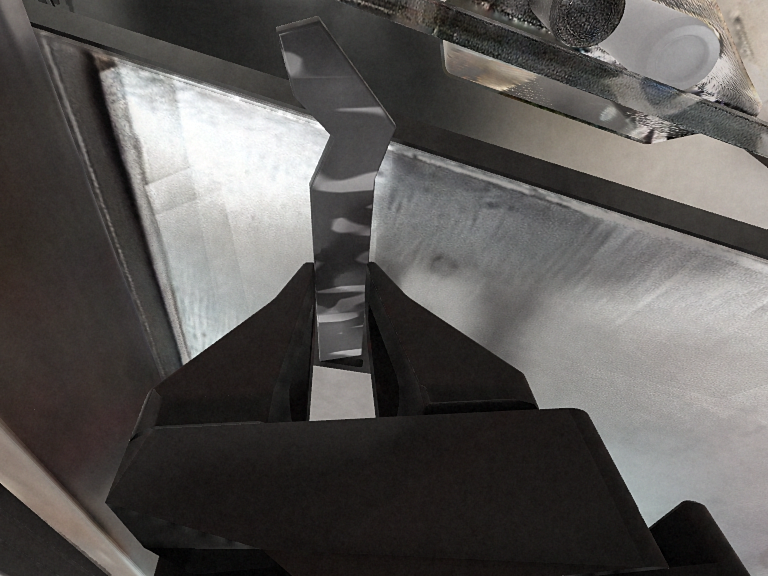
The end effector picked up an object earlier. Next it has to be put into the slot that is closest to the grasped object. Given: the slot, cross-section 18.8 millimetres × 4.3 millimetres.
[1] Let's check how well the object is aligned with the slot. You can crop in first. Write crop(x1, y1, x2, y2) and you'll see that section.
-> crop(240, 220, 410, 390)
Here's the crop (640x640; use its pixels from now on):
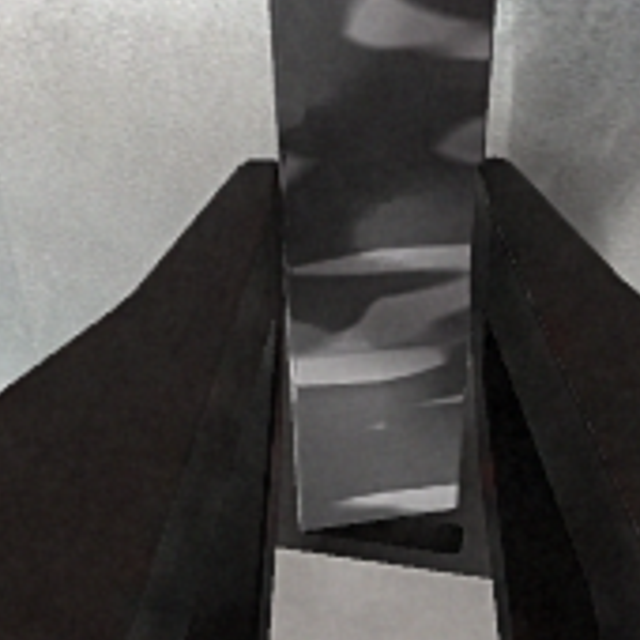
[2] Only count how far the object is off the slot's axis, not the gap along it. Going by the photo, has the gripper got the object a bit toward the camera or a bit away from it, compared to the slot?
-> A bit away from the camera, 2 mm.
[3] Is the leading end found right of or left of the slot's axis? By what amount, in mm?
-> 0 mm
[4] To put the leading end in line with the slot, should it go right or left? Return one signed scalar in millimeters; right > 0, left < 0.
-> 0
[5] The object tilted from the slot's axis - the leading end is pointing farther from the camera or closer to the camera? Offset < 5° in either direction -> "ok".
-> farther
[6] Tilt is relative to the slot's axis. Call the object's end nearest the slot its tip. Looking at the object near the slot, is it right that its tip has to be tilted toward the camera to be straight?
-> Yes
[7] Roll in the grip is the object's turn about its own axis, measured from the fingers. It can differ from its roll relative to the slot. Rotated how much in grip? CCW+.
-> +7°
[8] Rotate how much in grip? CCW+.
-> -7°
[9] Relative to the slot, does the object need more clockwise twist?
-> Yes.
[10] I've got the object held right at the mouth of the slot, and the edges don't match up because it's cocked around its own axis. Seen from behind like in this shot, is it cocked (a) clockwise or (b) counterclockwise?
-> b
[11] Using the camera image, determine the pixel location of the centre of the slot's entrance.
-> (381, 528)
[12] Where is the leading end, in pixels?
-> (378, 508)
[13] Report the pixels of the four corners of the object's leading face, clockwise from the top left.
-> (297, 506), (453, 484), (458, 510), (301, 533)
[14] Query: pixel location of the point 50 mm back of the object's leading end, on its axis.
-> (381, 230)
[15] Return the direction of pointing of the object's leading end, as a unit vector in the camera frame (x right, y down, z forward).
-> [-0.09, 0.62, 0.78]
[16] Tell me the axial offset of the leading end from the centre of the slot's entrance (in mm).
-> 2 mm
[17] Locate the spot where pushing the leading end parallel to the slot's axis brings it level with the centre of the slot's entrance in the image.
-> (378, 516)
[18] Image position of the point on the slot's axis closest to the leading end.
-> (381, 520)
